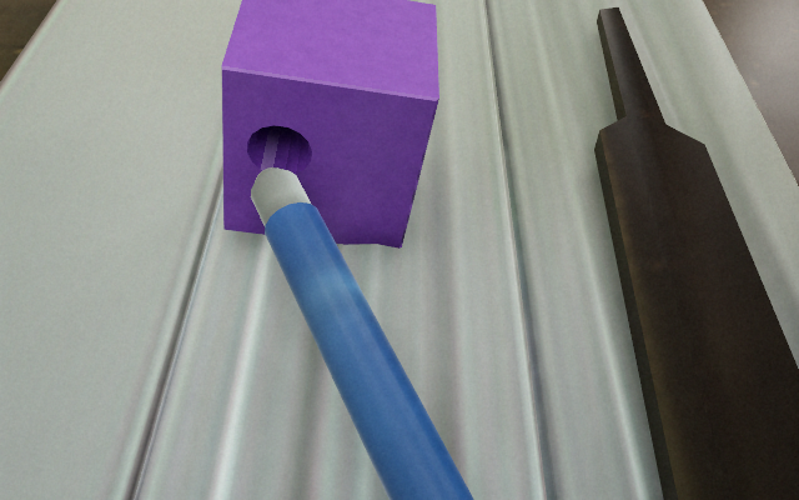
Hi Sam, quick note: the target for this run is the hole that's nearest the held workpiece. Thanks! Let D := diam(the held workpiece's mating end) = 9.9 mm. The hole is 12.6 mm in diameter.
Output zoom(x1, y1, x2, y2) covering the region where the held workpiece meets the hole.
zoom(70, 10, 390, 330)
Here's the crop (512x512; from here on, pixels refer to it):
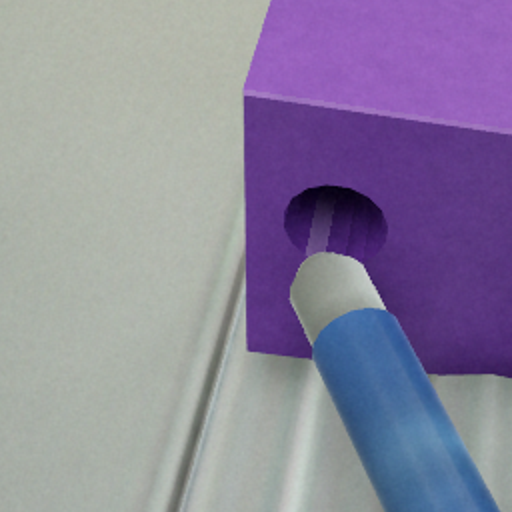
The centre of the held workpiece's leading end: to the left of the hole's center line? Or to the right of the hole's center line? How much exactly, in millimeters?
Left, 1 mm
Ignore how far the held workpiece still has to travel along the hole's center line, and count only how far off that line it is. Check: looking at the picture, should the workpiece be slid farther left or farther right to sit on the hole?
Farther right
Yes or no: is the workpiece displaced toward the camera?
Yes
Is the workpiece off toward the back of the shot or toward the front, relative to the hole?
Toward the front
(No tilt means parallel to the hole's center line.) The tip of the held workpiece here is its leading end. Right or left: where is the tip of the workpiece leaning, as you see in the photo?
left
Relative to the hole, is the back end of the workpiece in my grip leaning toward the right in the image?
Yes
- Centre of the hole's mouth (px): (335, 226)
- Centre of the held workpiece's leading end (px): (319, 268)
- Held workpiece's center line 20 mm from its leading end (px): (383, 395)
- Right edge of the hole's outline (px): (387, 237)
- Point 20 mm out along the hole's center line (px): (313, 342)
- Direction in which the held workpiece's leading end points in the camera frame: [-0.43, -0.71, 0.56]
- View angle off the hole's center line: 41°
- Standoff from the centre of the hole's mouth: 13 mm
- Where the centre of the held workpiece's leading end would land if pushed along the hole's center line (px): (333, 198)
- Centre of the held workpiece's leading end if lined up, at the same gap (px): (322, 296)
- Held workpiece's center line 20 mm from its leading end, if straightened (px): (293, 401)
